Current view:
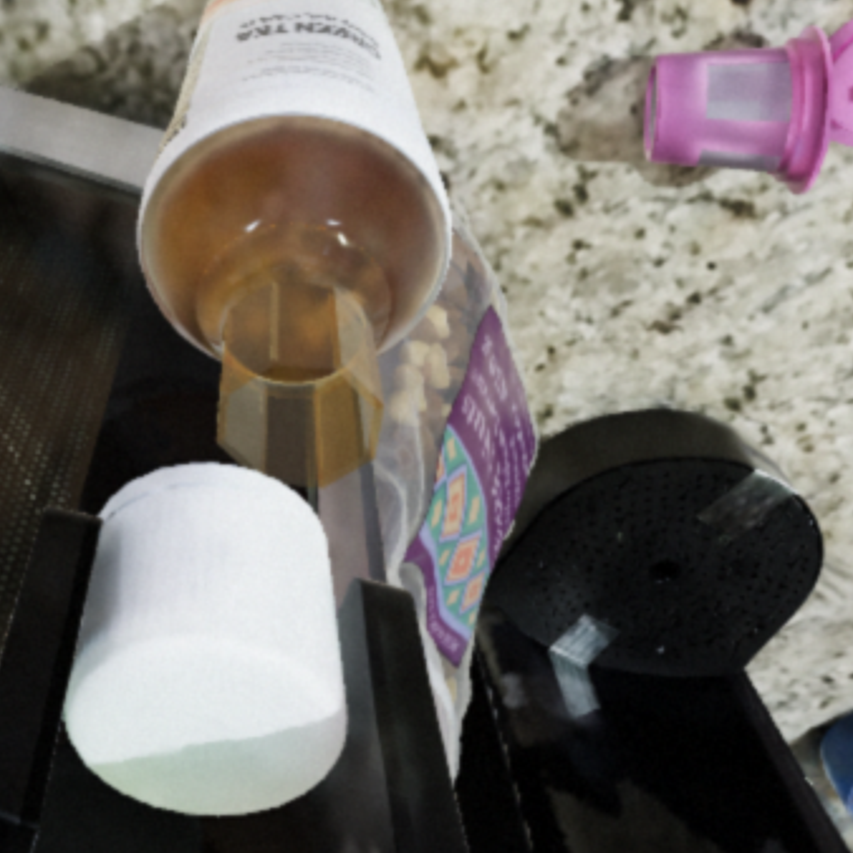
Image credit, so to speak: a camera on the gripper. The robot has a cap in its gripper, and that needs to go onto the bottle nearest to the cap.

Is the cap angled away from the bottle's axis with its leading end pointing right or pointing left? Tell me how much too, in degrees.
0°
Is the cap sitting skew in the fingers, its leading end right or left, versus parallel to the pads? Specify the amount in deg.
0°
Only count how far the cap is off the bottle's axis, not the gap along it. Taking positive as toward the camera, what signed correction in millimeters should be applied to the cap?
+2.2 mm
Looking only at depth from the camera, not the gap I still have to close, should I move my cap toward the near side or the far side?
Toward the near side.
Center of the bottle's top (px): (298, 425)
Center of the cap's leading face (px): (208, 550)
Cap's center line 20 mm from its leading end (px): (196, 697)
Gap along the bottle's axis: 22.6 mm
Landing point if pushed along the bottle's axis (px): (219, 432)
